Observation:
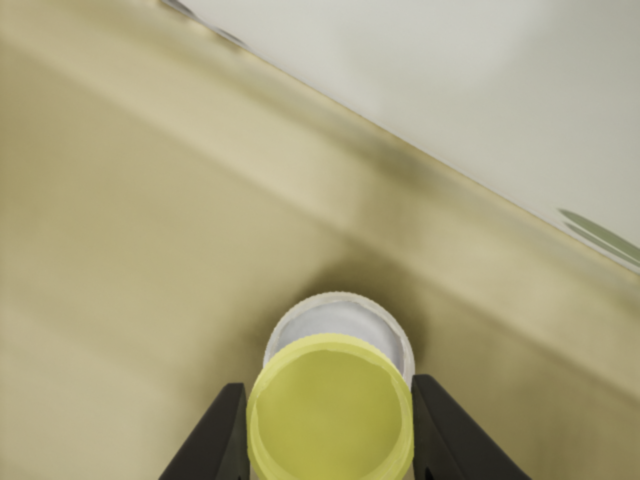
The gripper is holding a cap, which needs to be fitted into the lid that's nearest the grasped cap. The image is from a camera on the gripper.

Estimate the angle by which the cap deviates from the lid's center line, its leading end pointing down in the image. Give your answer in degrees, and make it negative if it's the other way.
0
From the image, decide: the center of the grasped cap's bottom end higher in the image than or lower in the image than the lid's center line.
Higher
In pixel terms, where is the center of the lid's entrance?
(339, 371)
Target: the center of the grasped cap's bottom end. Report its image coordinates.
(329, 410)
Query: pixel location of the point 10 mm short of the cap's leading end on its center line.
(331, 427)
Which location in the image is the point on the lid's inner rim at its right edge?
(411, 371)
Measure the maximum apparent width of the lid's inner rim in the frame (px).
144
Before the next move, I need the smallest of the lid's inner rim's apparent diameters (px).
141
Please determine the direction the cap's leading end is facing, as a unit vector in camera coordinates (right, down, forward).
[-0.01, -0.03, 1.00]
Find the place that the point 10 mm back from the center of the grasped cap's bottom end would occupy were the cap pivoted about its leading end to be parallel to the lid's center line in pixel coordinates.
(331, 428)
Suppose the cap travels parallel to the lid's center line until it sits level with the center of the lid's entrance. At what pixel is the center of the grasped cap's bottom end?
(323, 355)
